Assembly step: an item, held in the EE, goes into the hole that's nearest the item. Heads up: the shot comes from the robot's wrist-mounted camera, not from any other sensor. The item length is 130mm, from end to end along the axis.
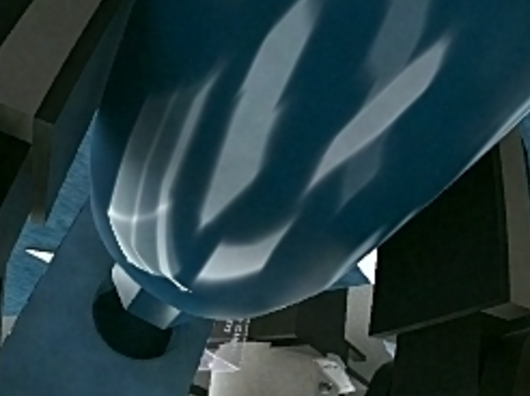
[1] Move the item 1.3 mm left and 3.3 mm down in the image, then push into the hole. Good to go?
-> No. Swing the item's rear end 3 degrees left and 5 degrees down in the image, pivoting on its leading end. Then make that move, and guide it straight in.

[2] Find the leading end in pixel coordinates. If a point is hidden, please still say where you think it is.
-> (162, 280)

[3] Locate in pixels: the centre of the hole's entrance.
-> (142, 310)

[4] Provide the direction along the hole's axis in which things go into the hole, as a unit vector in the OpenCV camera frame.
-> [-0.33, 0.52, 0.79]

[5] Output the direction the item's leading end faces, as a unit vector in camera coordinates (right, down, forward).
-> [-0.37, 0.58, 0.72]

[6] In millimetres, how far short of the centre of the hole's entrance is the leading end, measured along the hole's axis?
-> 12.2 mm

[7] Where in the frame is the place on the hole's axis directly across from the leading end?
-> (154, 294)

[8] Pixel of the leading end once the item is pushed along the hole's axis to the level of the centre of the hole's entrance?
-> (149, 297)
